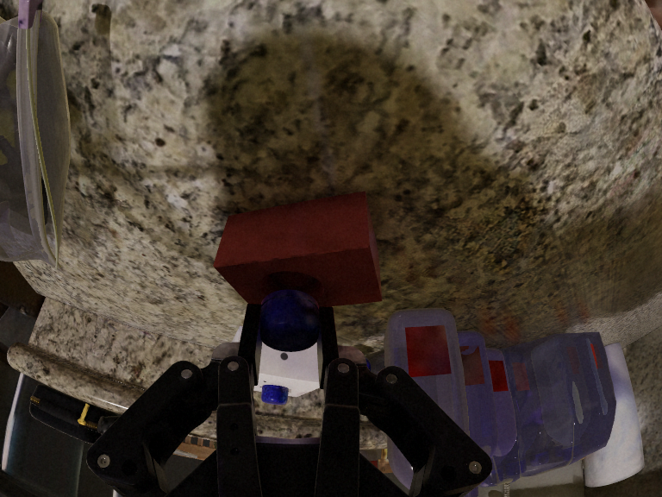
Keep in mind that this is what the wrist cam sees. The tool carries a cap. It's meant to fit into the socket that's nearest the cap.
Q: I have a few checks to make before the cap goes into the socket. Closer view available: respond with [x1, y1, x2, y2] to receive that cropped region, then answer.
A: [230, 250, 350, 370]
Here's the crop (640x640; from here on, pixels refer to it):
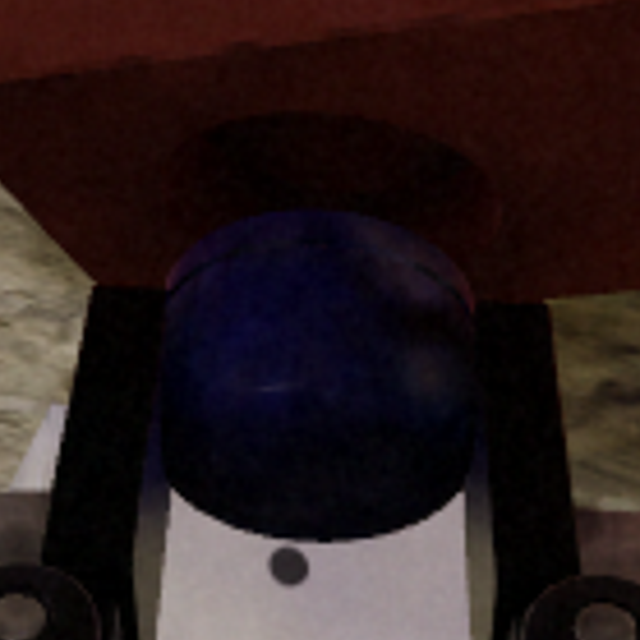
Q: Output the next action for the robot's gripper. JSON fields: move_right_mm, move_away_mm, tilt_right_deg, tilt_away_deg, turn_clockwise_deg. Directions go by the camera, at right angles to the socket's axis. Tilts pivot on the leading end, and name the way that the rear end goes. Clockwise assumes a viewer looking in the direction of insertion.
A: {"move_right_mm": 0.0, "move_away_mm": -3.6, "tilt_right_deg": -3, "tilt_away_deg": 12, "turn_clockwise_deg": 0}
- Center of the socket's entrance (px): (329, 206)
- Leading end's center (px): (318, 312)
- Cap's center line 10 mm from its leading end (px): (315, 395)
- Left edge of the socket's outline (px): (159, 186)
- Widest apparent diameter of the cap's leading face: 311 px
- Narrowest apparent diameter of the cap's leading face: 191 px
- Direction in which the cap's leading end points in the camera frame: [-0.06, -0.65, 0.76]
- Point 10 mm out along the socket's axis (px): (320, 295)
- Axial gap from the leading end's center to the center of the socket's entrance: 0.010 m
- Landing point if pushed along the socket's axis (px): (327, 223)
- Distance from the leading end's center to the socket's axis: 0.004 m
